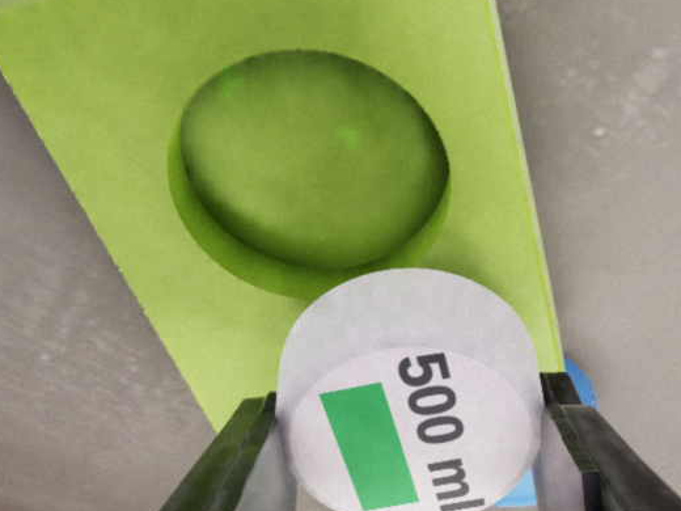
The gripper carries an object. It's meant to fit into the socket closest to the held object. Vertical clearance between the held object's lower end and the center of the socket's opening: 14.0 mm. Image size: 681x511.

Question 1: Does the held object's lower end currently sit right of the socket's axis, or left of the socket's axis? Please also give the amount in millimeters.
right, 15.1 mm

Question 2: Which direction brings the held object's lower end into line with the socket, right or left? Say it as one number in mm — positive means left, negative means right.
+15.1

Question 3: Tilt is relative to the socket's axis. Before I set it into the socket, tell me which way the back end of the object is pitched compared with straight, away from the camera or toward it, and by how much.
Toward the camera by 4.8°

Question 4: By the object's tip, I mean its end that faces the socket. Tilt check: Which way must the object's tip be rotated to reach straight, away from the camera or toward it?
The tip must be rotated 4.8° toward the camera.

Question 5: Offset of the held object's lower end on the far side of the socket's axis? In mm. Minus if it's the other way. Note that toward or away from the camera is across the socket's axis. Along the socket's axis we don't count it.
+17.2

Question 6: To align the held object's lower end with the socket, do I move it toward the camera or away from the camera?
toward
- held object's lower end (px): (407, 377)
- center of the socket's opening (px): (308, 188)
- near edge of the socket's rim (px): (316, 50)
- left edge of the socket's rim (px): (167, 172)
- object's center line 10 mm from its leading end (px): (409, 429)
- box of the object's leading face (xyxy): [279, 267, 535, 468]
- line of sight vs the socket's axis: 32.0°
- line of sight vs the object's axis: 38.9°
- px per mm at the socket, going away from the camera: 6.9
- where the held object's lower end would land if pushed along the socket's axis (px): (410, 308)
